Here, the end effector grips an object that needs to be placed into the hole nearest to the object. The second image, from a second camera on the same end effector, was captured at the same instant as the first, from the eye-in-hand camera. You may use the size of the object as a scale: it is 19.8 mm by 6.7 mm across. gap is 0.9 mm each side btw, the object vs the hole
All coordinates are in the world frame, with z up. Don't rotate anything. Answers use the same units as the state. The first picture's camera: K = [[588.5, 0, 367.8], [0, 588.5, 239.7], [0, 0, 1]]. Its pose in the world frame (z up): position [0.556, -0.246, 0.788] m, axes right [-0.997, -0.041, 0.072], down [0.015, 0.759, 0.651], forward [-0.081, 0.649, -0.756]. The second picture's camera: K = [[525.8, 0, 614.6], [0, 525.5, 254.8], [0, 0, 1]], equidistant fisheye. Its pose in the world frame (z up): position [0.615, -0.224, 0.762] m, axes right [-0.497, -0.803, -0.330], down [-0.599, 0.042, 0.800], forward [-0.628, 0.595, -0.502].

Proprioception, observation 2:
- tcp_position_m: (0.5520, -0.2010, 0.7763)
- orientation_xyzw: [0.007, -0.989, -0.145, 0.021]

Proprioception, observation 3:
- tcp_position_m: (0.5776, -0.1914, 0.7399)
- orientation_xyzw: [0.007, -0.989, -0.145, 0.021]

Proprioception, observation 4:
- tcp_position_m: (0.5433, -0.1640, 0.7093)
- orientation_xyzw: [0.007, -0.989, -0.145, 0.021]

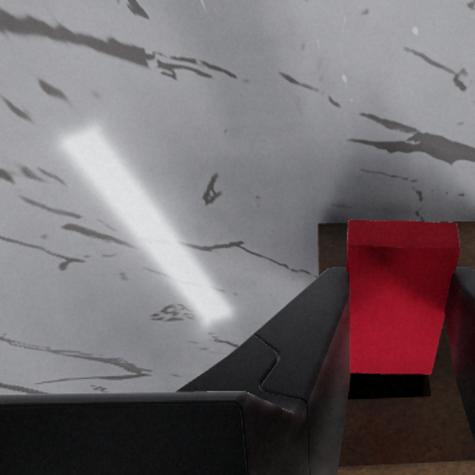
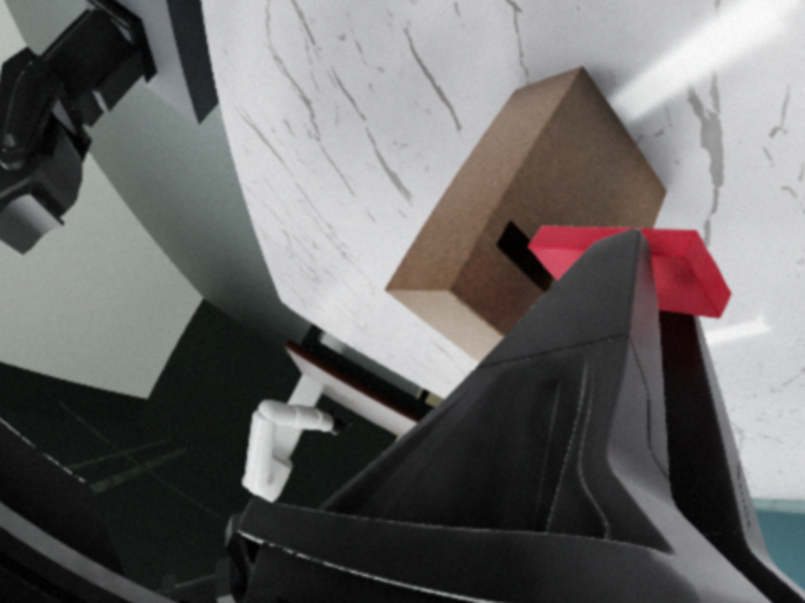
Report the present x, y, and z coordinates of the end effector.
(0.5433, -0.1640, 0.7093)
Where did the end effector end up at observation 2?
(0.5520, -0.2010, 0.7763)
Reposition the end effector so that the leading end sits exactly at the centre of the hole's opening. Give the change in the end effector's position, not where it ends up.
(-0.0004, 0.0114, -0.0022)
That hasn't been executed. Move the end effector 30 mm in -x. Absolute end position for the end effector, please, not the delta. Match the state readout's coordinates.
(0.5133, -0.1640, 0.7093)
